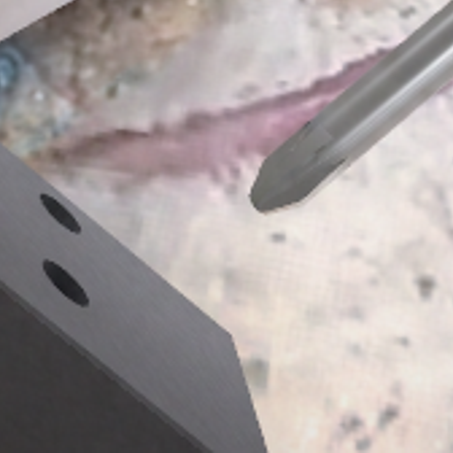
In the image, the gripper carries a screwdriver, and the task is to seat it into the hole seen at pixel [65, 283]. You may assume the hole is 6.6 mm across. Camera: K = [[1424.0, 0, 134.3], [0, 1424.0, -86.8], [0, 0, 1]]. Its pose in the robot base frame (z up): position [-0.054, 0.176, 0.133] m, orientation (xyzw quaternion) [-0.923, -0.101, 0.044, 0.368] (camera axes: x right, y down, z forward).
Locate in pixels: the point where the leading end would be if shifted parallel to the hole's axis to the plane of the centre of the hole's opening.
(115, 354)
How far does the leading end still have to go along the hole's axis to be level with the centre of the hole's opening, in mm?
20.4 mm
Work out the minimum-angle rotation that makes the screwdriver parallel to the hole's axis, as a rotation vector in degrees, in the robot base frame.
[11, -10, 0]
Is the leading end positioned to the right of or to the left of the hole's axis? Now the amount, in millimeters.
Right, 8.5 mm
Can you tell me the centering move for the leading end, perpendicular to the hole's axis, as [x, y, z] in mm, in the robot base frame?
[-6.9, 6.9, -0.7]
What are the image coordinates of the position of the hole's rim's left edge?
(43, 260)
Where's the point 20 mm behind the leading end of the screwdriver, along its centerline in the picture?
(407, 77)
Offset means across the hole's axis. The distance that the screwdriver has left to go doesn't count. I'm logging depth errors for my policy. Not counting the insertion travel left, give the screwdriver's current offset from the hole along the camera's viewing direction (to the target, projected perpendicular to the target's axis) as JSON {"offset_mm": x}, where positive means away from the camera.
{"offset_mm": -4.9}
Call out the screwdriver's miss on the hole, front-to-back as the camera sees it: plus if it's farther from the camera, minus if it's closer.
-4.9 mm
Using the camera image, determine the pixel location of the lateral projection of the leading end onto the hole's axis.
(198, 141)
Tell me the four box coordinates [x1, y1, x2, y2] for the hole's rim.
[42, 259, 88, 306]
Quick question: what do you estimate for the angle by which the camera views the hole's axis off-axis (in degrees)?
73°
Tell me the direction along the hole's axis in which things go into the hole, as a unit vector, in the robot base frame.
[-0.56, -0.61, -0.56]
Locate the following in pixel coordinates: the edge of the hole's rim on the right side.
(88, 306)
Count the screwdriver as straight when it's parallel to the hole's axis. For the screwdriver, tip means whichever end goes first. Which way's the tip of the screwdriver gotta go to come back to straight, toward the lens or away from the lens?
Away
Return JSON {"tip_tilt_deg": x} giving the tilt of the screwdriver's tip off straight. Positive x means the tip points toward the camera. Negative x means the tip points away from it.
{"tip_tilt_deg": 13}
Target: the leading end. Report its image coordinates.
(254, 207)
